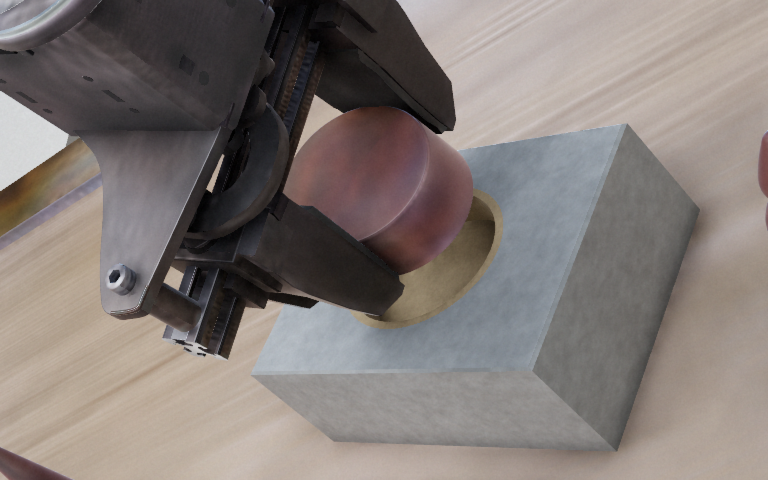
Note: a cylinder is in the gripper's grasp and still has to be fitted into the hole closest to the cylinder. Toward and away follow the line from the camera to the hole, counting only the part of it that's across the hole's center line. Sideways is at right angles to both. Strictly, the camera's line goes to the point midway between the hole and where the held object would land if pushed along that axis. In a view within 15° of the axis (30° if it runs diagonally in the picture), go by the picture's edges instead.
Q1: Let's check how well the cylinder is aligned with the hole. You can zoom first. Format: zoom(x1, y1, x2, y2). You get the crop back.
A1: zoom(200, 30, 550, 380)
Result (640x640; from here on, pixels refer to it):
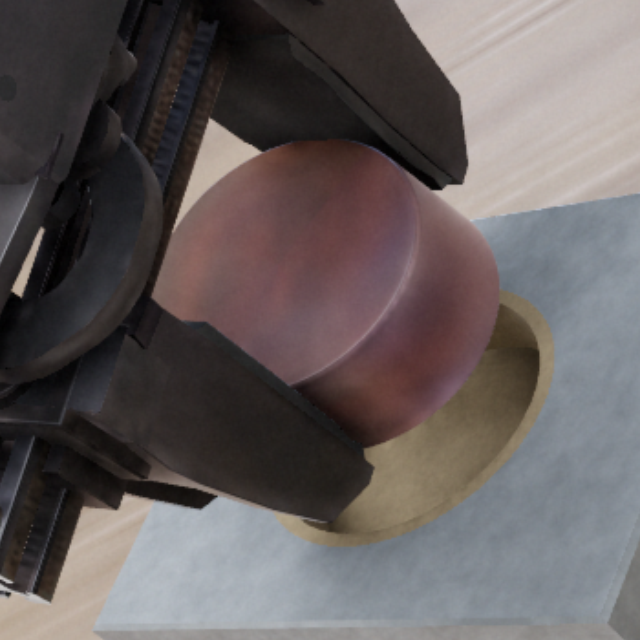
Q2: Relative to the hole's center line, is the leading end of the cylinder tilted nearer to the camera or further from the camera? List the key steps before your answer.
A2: If it were straight, the cylinder would be seen about 58° from end-on
It's seen about 46° from end-on
Its back end leans 58 - 46 = 12° nearer to the camera, so its leading end points further from the camera
=> Further
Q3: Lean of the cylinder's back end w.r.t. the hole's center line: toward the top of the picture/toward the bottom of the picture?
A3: Down
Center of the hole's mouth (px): (404, 414)
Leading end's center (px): (364, 325)
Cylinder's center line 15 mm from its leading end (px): (291, 272)
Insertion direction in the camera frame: [0.61, 0.58, 0.54]
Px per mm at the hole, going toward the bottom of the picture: 8.0
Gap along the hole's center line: 13.1 mm
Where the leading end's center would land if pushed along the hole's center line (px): (428, 387)
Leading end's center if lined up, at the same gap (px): (340, 352)
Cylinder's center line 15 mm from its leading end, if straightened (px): (288, 251)
